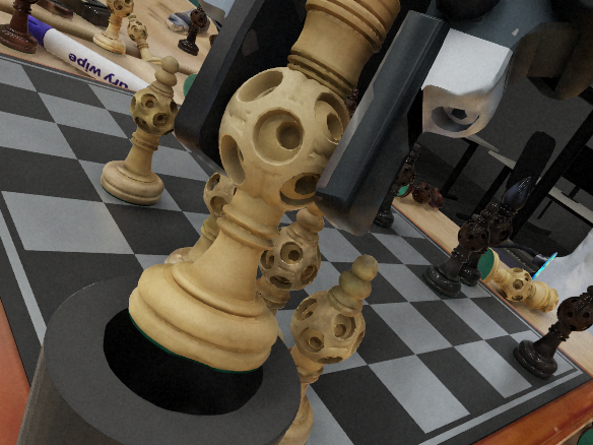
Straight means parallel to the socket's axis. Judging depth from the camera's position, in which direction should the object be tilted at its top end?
Toward the camera's position

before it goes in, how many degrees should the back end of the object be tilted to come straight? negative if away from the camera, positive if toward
+14°

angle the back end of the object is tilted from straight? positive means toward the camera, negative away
-14°
